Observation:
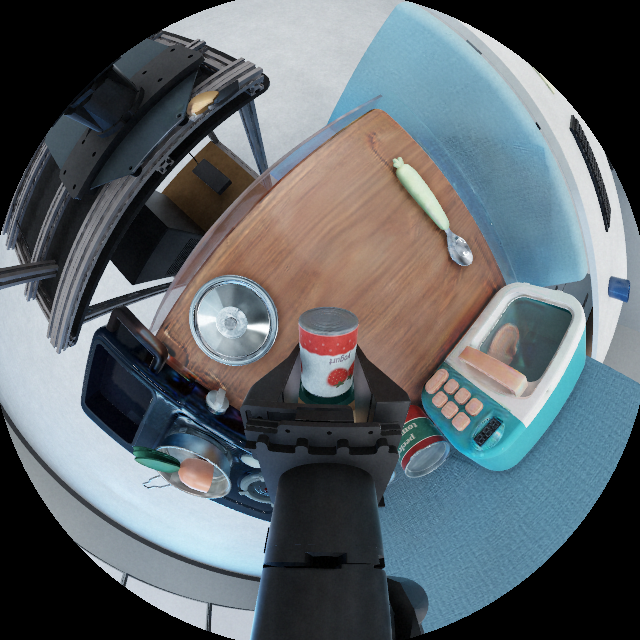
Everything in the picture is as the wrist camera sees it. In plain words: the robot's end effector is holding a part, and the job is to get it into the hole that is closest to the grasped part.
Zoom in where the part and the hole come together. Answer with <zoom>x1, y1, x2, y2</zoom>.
<zoom>240, 260, 410, 430</zoom>
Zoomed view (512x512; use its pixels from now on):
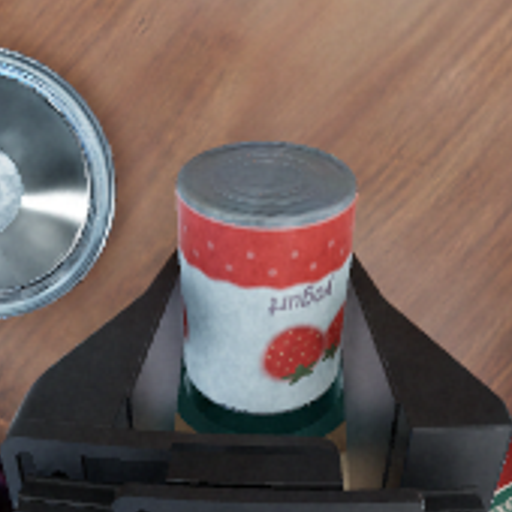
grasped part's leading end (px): [261, 361]
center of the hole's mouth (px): [264, 375]
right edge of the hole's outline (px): [342, 374]
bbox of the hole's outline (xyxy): [185, 323, 342, 436]
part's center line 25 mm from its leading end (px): [264, 293]
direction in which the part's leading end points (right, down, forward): [-0.01, 0.89, 0.45]
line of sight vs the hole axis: 44 degrees
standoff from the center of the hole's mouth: 9 mm
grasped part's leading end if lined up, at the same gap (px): [264, 354]
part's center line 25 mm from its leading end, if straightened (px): [262, 296]

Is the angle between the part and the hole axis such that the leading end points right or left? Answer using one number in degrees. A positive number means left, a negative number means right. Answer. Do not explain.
+1

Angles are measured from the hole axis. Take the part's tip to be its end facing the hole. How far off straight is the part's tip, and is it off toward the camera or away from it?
3°, toward the camera

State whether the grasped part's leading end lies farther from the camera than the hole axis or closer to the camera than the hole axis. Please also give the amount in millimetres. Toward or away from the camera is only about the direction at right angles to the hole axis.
3 mm closer

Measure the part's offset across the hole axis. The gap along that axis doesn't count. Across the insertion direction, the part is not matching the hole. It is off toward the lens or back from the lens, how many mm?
Toward the lens, 3 mm.
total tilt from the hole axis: 3 degrees
